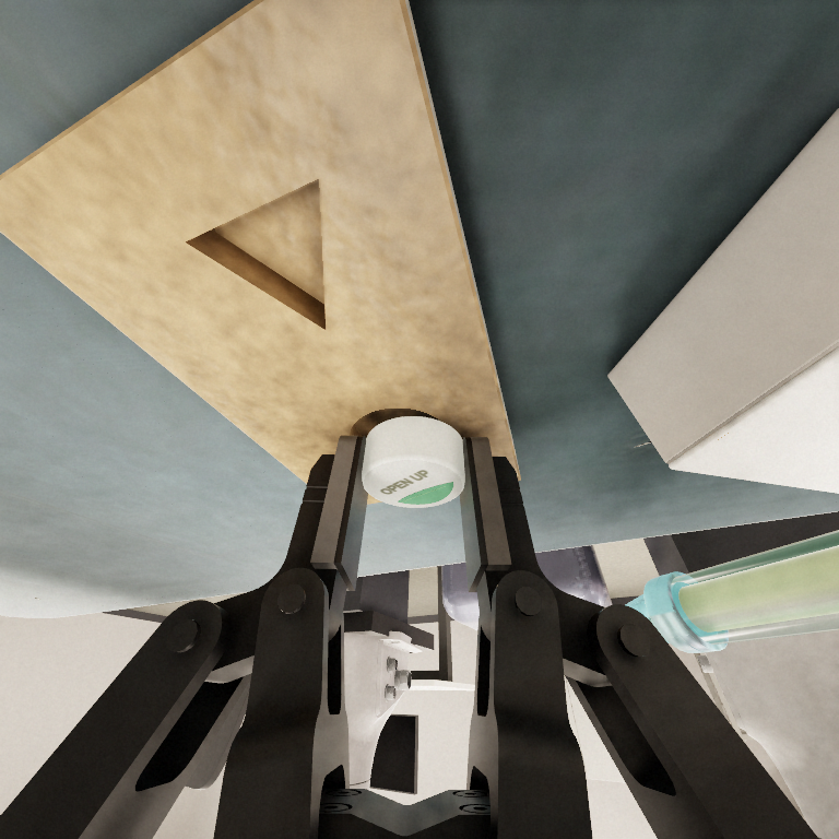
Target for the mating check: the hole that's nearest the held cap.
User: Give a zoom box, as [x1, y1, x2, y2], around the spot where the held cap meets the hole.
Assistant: [270, 350, 540, 620]
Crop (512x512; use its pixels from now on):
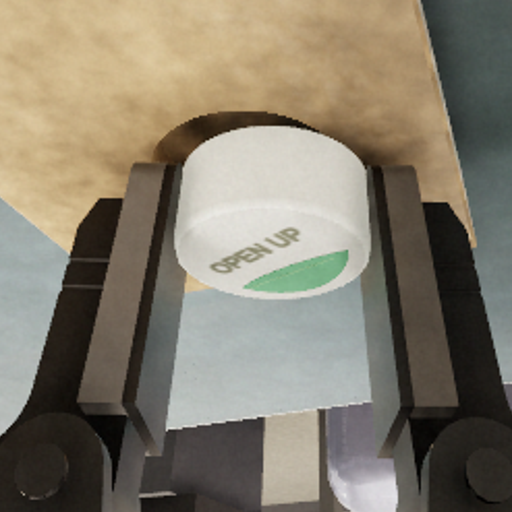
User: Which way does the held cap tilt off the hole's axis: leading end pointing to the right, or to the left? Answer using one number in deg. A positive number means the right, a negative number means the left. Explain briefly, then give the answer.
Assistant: Leading end at (274, 184)
10 mm back along its center line: (272, 236)
If it were straight, that would be at (272, 236)
The difference has a component of 0.3 px to the left
At about 6.37 px/mm, that's 0.3 / 6.37 = 0.0 mm
Its back end leans asin(0.0 / 10) = 0° that way
Answer: 0
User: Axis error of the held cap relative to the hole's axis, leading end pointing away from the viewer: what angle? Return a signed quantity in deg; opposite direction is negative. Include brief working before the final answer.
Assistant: If it were straight, the held cap would be seen about 54° from end-on
It's seen about 55° from end-on
Its back end leans 55 - 54 = 1° away from the viewer, so its leading end points toward the viewer
Answer: -1
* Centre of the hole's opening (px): (248, 176)
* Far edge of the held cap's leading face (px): (270, 231)
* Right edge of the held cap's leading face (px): (366, 189)
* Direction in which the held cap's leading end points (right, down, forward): [0.02, -0.77, 0.64]
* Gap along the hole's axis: 1.8 mm
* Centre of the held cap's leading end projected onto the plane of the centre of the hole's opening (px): (275, 175)
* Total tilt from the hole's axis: 1°
